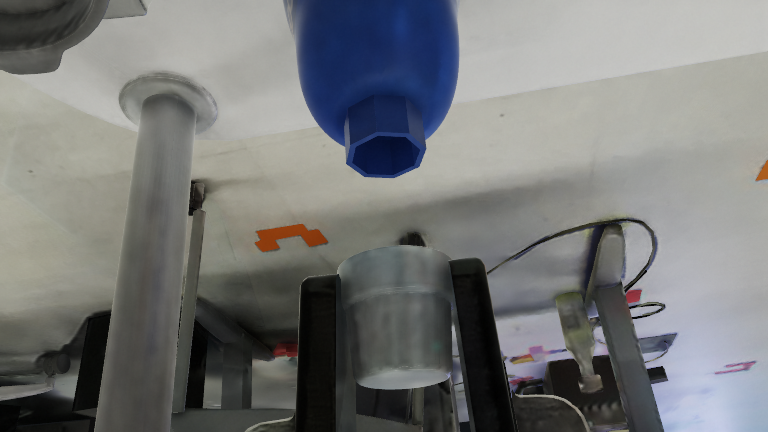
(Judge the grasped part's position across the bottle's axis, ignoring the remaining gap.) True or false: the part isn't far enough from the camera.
True
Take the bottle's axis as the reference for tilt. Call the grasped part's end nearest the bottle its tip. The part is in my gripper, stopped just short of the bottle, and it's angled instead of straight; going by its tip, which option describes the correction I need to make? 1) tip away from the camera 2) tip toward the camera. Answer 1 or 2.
1
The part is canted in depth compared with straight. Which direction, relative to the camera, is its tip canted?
Toward the camera
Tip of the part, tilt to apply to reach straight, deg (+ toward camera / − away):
-3°
